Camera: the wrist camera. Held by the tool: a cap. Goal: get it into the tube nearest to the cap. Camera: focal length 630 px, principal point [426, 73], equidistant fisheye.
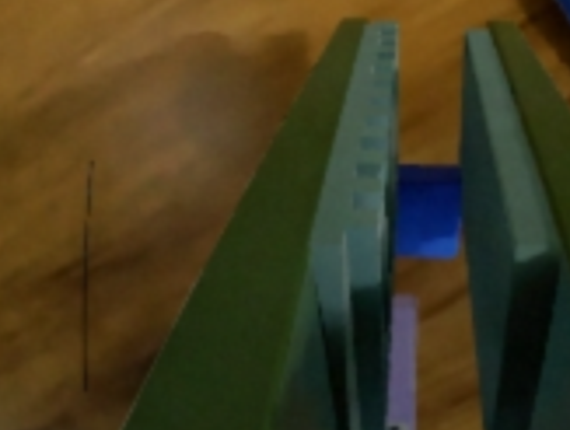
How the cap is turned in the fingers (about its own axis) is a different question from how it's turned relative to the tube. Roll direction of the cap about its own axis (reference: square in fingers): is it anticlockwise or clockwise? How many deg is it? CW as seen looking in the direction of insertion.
2° clockwise
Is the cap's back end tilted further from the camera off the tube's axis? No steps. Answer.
no
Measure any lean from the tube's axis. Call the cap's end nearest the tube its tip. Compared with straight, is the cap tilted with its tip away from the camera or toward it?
It's tilted with its tip away from the camera.
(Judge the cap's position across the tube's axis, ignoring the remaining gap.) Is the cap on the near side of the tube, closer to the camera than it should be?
Yes
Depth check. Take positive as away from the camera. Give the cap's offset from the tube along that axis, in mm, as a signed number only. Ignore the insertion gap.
-4.3
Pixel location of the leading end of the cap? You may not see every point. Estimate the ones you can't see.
[424, 250]
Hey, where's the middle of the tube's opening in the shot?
[382, 301]
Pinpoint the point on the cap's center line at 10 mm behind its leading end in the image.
[425, 190]
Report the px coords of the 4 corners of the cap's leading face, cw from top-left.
[392, 241], [457, 243], [458, 258], [390, 256]
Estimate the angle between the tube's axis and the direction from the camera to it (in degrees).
63
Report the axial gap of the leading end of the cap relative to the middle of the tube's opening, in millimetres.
10.4
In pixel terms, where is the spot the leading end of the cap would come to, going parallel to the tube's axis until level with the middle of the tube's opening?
[423, 315]
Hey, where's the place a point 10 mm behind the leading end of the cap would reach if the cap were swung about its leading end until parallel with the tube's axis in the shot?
[425, 182]
